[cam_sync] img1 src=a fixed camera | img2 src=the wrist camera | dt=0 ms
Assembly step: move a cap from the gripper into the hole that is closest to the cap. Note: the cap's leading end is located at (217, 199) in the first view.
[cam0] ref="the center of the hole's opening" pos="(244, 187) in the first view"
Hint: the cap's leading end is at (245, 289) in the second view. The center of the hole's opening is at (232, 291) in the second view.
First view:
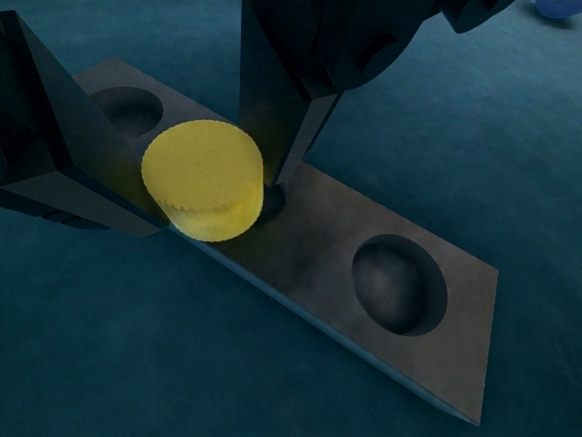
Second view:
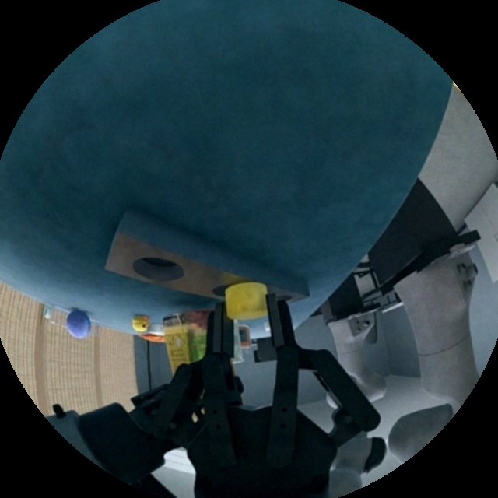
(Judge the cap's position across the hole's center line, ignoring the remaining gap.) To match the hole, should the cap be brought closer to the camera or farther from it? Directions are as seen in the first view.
Farther
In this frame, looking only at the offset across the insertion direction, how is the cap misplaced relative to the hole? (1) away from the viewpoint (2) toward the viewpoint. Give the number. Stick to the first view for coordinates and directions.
2
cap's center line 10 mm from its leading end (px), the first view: (211, 181)
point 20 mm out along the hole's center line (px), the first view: (240, 144)
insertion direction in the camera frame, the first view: [-0.12, 0.45, 0.89]
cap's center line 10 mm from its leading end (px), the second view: (247, 302)
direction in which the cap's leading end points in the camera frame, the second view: [-0.11, -0.85, 0.52]
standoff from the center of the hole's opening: 1.4 mm
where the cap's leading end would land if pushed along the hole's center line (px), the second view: (245, 288)
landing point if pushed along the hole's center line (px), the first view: (217, 201)
